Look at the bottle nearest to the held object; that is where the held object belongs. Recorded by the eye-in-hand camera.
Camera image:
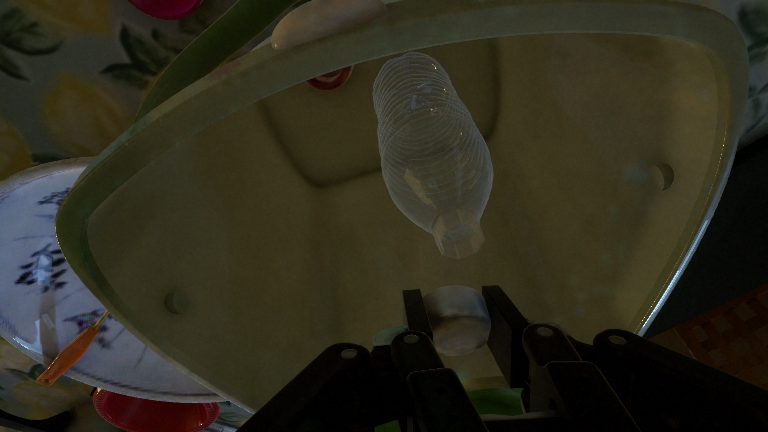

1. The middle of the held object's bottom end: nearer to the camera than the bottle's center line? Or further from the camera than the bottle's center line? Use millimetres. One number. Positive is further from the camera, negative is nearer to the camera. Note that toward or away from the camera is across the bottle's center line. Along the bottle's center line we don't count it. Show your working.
Leading end at x=450, y=306, bottle at x=460, y=241
Gap along the axis ≈ 34.0 mm
Pushed straight on, it lands at x=436, y=250
Its miss has a component of 2.7 px further from the camera
Scale that way ≈ 1.56 px/mm
Offset = 2.7 / 1.56 = 1.7 mm
Final answer: 1.7
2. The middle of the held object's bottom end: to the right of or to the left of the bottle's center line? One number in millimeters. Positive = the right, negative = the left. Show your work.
Leading end at x=450, y=306, bottle at x=460, y=241
Gap along the axis ≈ 34.0 mm
Pushed straight on, it lands at x=436, y=250
Its miss has a component of 25.6 px to the left
Scale that way ≈ 2.16 px/mm
Offset = 25.6 / 2.16 = 11.9 mm
Final answer: -11.9
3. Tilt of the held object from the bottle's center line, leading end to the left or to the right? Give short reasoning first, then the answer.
Leading end at x=450, y=306
10 mm back along its center line: x=454, y=327
If it were straight, that would be at x=455, y=327
The difference has a component of 0.9 px to the left
At about 2.6 px/mm, that's 0.9 / 2.6 = 0.3 mm
Its rear end leans asin(0.3 / 10) = 2° that way, so its leading end points to the right
Final answer: Right
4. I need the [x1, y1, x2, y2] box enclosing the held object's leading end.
[416, 283, 485, 327]
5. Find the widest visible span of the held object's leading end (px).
70 px
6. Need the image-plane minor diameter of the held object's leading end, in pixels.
43 px
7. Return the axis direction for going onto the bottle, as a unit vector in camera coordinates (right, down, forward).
[-0.07, -0.61, 0.79]
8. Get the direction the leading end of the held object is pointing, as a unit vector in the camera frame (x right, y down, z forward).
[-0.04, -0.63, 0.78]
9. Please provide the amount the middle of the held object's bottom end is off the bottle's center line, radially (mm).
12.0 mm
